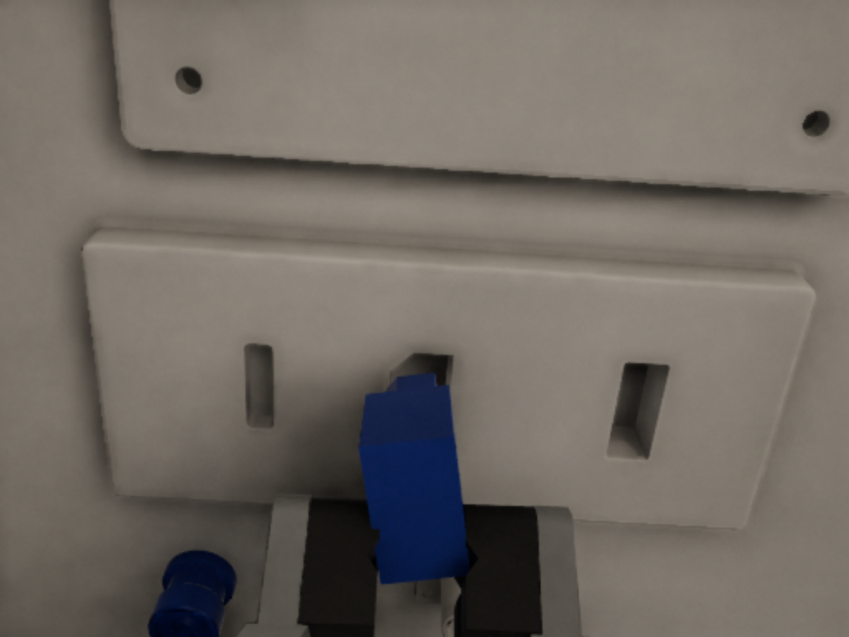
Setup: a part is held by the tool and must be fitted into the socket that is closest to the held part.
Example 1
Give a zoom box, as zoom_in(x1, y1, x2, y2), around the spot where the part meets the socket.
zoom_in(220, 280, 550, 610)
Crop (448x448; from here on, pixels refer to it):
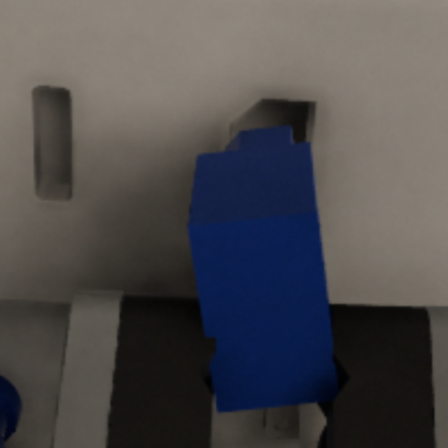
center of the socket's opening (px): (269, 164)
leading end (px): (265, 192)
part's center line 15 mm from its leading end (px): (265, 256)
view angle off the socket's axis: 33 degrees
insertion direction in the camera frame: [0.00, -0.46, 0.89]
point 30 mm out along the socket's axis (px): (267, 324)
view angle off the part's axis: 26 degrees
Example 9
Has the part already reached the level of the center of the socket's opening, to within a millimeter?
no
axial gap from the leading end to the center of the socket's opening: 9 mm
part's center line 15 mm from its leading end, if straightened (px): (263, 273)
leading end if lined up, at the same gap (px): (268, 208)
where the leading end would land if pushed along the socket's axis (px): (265, 150)
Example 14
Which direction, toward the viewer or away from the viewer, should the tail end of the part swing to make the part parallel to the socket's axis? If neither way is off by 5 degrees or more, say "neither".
away
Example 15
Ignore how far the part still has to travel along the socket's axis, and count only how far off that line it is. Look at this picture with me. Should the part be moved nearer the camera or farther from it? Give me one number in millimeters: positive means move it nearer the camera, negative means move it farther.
-2 mm
